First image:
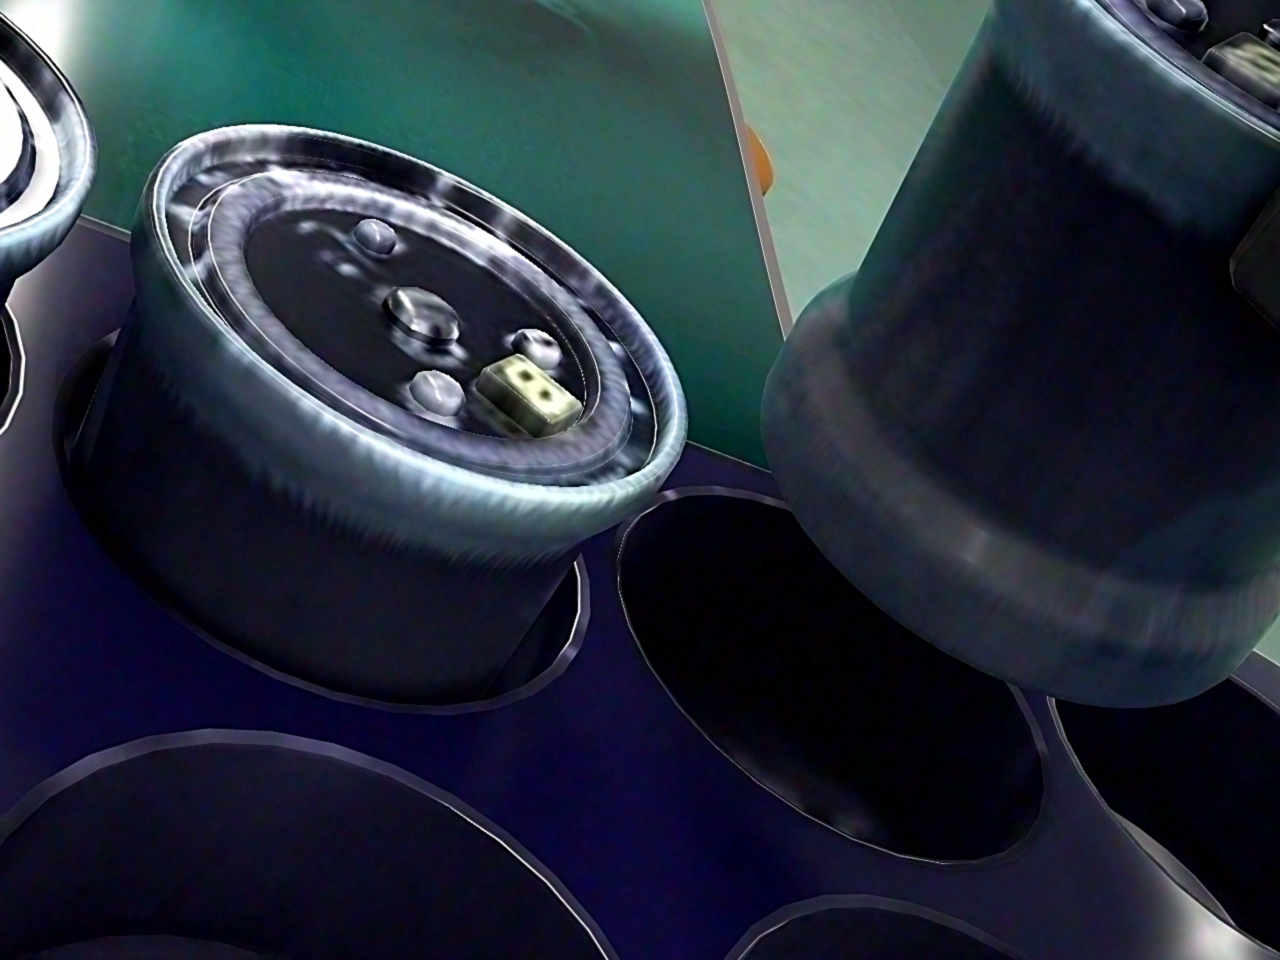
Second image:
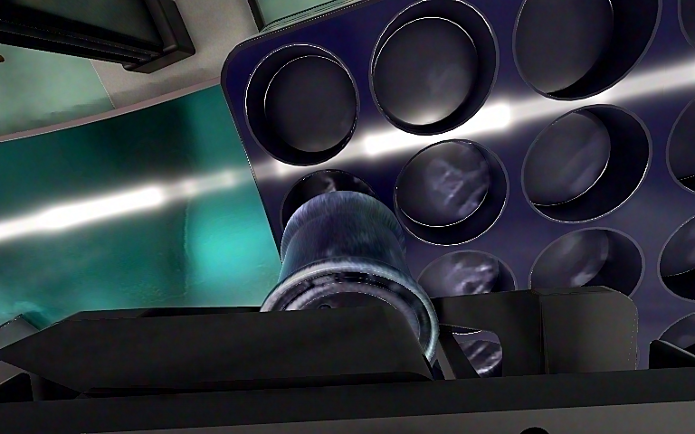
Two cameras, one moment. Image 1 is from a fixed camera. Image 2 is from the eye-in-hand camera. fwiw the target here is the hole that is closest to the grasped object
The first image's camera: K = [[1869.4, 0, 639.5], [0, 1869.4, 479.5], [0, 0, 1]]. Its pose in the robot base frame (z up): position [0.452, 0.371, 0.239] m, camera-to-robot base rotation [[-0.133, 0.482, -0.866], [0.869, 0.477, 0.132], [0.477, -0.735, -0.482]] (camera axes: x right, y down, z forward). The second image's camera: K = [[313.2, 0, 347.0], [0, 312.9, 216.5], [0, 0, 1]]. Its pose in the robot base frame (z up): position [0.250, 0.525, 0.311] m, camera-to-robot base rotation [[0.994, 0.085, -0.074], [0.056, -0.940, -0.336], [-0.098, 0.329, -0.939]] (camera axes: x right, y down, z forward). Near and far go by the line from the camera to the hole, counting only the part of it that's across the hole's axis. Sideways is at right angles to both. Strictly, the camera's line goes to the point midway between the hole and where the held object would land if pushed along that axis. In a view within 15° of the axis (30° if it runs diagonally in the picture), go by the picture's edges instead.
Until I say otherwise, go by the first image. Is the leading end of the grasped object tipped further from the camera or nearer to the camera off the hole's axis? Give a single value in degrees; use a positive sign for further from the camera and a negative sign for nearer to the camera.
10
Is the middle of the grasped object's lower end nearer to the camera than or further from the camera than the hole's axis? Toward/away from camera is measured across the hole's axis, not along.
Nearer
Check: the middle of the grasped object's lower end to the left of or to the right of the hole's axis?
Right
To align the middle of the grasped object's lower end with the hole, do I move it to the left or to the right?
Left
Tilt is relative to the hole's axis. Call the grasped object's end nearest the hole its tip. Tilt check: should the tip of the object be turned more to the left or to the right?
left
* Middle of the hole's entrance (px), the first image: (835, 663)
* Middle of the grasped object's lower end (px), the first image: (1006, 502)
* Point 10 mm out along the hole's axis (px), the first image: (871, 615)
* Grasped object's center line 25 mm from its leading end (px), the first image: (1101, 358)
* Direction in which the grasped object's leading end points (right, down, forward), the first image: [-0.35, 0.71, 0.61]
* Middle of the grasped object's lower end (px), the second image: (343, 244)
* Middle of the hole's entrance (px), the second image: (331, 220)
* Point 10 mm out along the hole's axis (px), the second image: (329, 225)
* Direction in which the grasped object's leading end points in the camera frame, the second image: [-0.03, -0.45, 0.89]
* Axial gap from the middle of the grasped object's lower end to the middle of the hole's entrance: 42 mm
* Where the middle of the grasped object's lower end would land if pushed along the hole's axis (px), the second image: (349, 220)
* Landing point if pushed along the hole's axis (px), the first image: (836, 719)
